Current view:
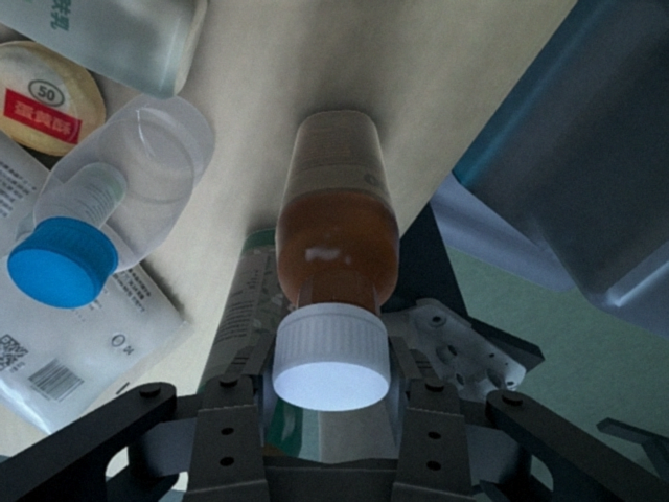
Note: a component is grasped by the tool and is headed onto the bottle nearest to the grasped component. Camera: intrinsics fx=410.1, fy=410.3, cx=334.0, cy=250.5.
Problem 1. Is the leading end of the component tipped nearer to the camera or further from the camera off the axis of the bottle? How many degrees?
Nearer, 10°
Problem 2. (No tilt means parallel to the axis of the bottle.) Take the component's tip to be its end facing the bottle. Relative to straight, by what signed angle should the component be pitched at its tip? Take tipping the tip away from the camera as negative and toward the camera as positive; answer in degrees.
-10°
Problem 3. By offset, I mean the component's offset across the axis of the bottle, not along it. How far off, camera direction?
5.5 mm too close to the camera.
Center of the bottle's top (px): (337, 330)
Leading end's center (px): (332, 332)
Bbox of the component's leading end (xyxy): [278, 301, 386, 358]
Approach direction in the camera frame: [0.01, -0.61, 0.79]
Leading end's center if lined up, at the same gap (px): (337, 342)
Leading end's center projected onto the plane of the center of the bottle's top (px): (332, 320)
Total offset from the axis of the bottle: 5.9 mm
